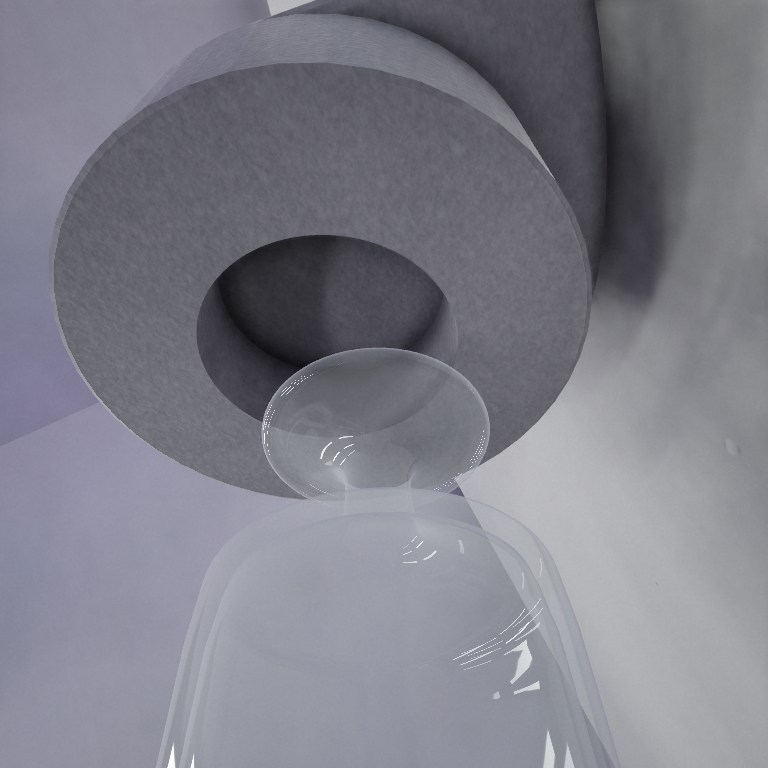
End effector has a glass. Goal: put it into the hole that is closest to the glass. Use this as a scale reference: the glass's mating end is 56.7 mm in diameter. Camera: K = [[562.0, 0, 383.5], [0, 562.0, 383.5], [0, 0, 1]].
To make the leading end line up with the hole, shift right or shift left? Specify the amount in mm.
Left, 11.6 mm

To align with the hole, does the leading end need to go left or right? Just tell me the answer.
Left

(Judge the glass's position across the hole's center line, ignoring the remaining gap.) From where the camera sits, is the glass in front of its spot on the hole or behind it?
behind

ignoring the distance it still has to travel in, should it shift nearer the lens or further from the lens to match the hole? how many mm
nearer the lens, 20.5 mm

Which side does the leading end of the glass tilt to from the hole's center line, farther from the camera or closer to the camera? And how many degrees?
Farther, 2°

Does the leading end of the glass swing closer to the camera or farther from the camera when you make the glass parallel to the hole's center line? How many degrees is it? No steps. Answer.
Closer, 2°

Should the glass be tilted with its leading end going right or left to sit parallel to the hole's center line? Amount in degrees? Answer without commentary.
0°
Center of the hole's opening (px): (329, 352)
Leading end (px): (376, 432)
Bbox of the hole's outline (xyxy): [197, 235, 457, 437]
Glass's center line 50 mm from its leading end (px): (382, 625)
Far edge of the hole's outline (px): (332, 437)
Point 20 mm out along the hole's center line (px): (325, 412)
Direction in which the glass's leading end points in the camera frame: [-0.03, -0.65, 0.76]
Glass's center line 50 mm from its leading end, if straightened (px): (382, 629)
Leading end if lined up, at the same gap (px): (328, 372)
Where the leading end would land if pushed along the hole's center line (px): (375, 412)
